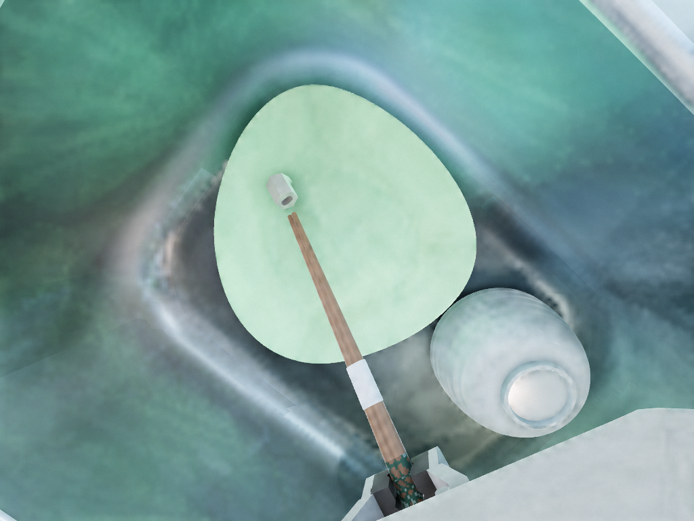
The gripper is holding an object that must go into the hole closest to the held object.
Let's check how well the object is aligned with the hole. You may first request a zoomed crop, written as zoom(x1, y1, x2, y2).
zoom(210, 170, 310, 270)
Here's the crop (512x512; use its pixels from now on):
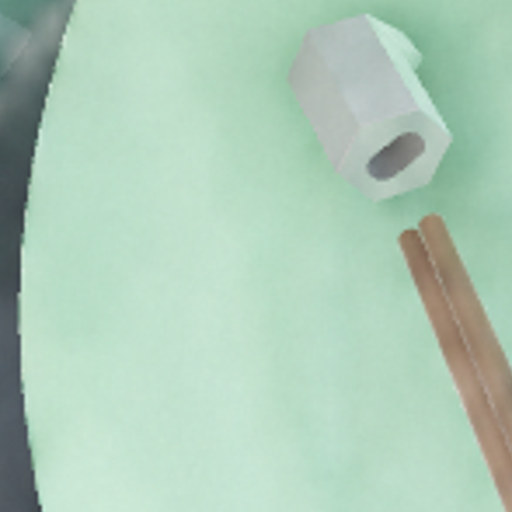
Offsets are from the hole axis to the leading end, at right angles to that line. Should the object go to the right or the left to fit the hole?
It should go to the right.
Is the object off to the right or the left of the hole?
It's off to the left.
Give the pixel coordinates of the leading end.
[419, 228]
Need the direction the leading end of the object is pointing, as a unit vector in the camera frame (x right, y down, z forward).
[-0.39, -0.79, 0.47]
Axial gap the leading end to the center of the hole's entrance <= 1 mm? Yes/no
no
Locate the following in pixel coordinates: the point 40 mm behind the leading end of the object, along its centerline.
[511, 442]
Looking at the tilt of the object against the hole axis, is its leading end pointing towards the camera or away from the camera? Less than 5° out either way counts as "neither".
neither
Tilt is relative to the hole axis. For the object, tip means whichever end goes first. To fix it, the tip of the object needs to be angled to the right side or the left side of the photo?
It needs to be angled to the left side.
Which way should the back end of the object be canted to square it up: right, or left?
It should be canted right.
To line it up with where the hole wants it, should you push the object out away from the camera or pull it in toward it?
Push out
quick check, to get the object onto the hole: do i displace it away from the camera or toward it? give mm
away from the camera, 3.6 mm
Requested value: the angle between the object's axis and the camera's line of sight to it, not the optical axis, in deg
50°
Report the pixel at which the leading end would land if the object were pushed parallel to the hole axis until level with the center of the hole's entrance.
[375, 148]
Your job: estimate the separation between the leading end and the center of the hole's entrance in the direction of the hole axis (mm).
17.8 mm
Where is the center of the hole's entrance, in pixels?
[395, 156]
